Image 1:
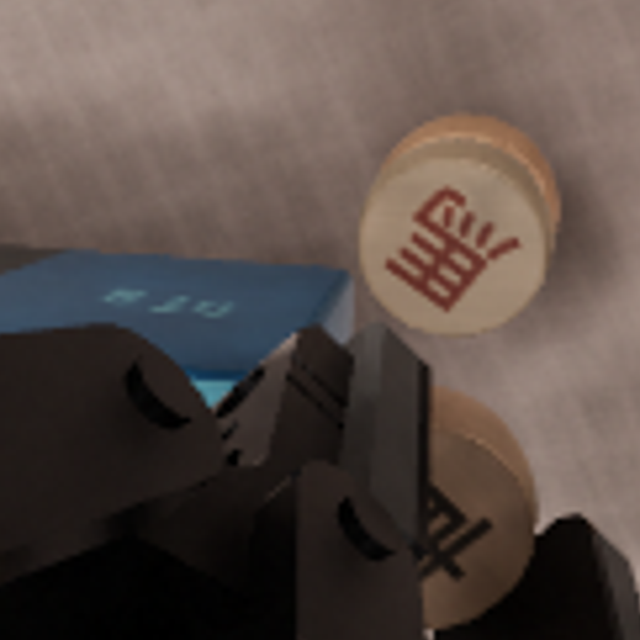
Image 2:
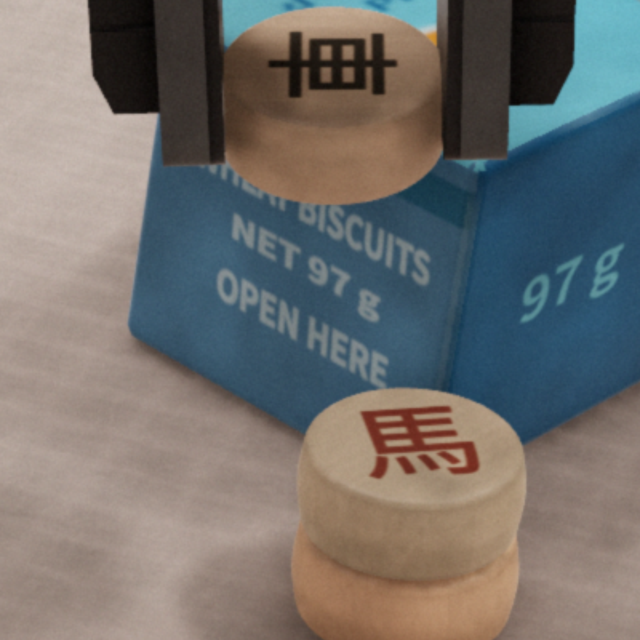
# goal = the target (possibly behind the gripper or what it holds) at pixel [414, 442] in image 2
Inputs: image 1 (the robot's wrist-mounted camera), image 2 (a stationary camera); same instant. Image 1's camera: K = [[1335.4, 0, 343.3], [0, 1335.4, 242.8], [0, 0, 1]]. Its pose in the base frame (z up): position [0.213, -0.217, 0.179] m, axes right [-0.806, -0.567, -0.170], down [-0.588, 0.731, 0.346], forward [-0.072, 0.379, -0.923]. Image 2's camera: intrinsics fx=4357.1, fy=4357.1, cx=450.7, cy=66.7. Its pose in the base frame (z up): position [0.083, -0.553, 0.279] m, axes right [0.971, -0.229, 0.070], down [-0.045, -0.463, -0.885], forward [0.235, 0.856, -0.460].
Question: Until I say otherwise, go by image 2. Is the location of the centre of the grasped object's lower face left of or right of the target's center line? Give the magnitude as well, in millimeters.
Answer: Left, 11.3 mm
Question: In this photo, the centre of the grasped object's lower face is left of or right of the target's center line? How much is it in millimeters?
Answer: Left, 11.3 mm
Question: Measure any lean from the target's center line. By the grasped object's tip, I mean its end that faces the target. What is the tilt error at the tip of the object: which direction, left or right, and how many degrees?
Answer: Right, 3.3°
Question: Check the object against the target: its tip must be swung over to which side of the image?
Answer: Left
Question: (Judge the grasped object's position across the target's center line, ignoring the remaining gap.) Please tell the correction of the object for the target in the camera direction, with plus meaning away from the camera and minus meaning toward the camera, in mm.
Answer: -10.1 mm
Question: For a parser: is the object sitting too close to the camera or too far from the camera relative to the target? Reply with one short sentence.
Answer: It is too far from the camera.
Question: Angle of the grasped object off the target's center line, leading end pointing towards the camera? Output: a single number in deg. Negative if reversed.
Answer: -6.1
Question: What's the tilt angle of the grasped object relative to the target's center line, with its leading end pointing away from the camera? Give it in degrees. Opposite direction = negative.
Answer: 6.1
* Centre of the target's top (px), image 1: x=450, y=251
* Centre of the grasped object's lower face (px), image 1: x=416, y=481
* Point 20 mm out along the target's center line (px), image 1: x=433, y=314
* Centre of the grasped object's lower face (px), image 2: x=332, y=144
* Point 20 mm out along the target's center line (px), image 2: x=427, y=285
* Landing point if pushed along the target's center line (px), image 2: x=316, y=386
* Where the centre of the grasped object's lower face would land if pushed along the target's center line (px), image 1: x=444, y=360
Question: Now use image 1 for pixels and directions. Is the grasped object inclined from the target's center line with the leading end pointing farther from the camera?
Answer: Yes
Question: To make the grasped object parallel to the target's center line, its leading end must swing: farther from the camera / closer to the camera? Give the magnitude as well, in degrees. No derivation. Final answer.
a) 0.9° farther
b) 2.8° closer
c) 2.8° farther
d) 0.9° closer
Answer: b
